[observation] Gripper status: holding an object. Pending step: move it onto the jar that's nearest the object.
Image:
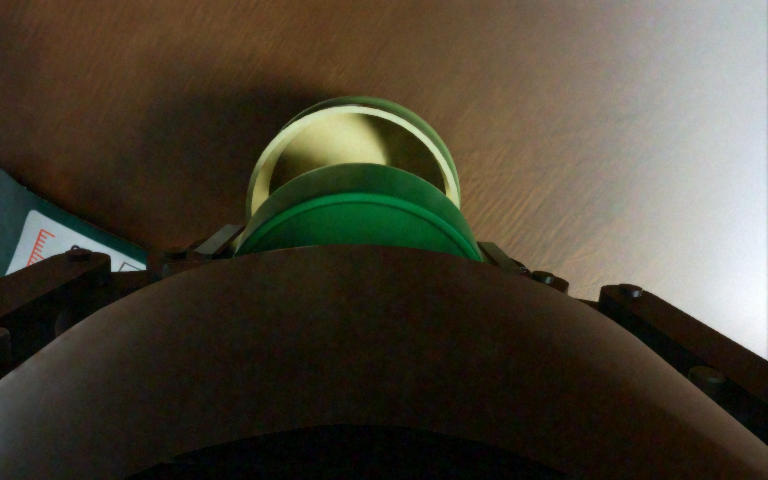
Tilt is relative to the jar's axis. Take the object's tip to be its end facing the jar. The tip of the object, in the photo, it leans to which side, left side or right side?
left

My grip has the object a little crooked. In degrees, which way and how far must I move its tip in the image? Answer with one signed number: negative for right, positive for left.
-2.4°

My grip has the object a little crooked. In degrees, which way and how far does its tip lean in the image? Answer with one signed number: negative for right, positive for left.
2.4°

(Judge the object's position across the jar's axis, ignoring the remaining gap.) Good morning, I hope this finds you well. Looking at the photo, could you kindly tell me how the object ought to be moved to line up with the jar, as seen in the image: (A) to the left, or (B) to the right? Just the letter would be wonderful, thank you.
A

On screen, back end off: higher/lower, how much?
Lower, 9.1°

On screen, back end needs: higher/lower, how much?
Higher, 9.1°

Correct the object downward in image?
No

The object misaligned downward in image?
Yes
